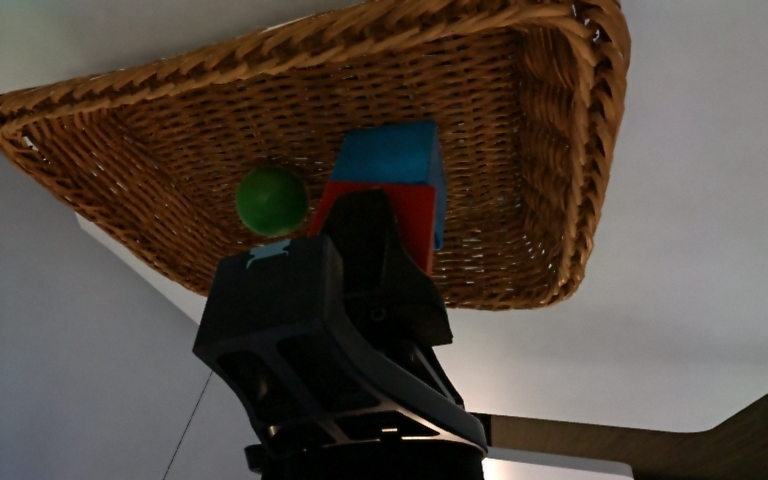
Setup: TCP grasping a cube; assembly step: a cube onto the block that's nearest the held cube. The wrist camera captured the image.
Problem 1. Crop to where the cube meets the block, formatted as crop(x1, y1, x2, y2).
crop(290, 90, 500, 300)
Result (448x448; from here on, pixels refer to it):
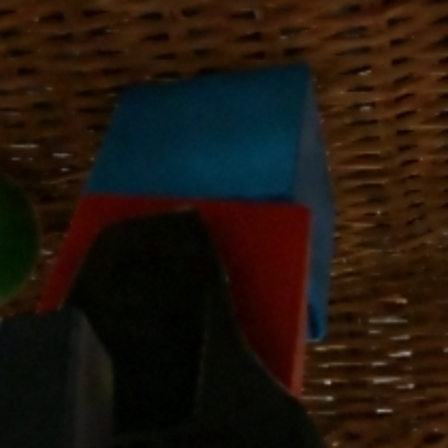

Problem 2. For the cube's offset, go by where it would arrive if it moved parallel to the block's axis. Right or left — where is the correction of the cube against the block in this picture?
Right

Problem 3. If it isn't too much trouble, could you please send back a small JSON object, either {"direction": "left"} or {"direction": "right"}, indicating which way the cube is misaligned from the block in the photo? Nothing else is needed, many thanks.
{"direction": "left"}

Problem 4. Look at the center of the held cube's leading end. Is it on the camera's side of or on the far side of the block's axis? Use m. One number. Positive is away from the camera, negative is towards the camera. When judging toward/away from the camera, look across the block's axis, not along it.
-0.003

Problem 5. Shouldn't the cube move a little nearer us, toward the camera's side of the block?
No

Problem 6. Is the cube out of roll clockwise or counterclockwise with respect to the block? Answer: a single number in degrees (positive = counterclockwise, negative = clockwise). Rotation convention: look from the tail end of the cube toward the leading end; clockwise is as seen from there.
-11

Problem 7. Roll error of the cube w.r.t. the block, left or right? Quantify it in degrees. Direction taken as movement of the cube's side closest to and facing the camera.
Right, 11°

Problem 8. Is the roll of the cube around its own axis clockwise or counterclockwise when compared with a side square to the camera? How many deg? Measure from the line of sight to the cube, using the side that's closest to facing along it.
Counterclockwise, 13°

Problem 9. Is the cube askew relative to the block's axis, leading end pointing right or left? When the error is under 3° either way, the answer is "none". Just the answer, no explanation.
none

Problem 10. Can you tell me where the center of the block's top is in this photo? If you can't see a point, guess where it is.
(206, 281)

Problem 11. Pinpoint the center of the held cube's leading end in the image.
(202, 276)

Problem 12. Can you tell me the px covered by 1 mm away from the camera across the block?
2.8

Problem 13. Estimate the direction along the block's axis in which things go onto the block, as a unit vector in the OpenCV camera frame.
[0.16, -0.76, 0.63]

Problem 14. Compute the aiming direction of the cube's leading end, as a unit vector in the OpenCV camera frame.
[0.16, -0.76, 0.63]

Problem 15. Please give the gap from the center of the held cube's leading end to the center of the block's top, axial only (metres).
0.001 m
